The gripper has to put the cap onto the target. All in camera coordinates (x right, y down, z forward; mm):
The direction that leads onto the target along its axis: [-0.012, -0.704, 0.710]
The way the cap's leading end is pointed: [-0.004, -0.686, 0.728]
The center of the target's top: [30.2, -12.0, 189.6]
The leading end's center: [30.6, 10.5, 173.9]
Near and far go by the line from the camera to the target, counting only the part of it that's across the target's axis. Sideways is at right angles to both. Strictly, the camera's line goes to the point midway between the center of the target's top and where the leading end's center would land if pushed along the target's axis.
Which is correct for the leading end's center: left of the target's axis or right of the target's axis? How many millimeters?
1.2 mm left
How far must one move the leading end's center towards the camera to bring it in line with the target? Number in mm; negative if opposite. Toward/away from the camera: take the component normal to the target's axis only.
4.7
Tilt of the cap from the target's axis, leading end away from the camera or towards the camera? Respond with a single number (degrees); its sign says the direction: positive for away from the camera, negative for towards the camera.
1
